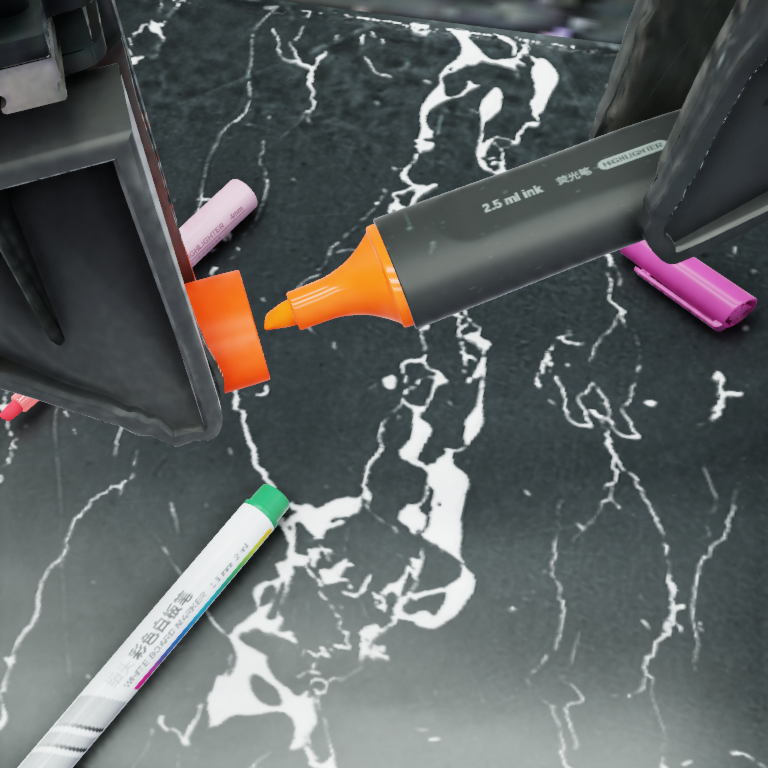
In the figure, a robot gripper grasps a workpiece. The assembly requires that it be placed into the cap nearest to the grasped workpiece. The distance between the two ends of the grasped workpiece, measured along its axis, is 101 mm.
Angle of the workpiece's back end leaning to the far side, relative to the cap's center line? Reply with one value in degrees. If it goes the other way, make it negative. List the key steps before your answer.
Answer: Leading end at x=262, y=323
50 mm back along its center line: x=503, y=232
If it were straight, that would be at x=507, y=255
The difference has a component of 4.0 px to the near side
At about 1.0 px/mm, that's 4.0 / 1.0 = 4.0 mm
Its back end leans asin(4.0 / 50) = 5° that way, so its leading end points to the far side
So: -5
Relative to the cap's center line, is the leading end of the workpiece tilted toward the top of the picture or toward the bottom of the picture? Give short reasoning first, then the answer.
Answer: Leading end at x=262, y=323
50 mm back along its center line: x=503, y=232
If it were straight, that would be at x=507, y=255
The difference has a component of 23.5 px toward the top of the picture
At about 5.13 px/mm, that's 23.5 / 5.13 = 4.6 mm
Its back end leans asin(4.6 / 50) = 5° that way, so its leading end points toward the bottom of the picture
So: Down
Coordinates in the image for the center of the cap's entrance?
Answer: x=254, y=323
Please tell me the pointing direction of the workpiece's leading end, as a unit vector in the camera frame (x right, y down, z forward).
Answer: [-0.94, 0.35, 0.00]
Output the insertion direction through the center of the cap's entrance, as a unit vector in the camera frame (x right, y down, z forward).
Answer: [-0.96, 0.27, -0.08]
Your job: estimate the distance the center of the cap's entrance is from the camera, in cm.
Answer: 27.1 cm
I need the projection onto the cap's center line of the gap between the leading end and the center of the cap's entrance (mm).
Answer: 1.6
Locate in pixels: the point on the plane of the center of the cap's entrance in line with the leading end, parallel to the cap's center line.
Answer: x=254, y=325
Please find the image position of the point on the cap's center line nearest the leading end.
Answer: x=262, y=321
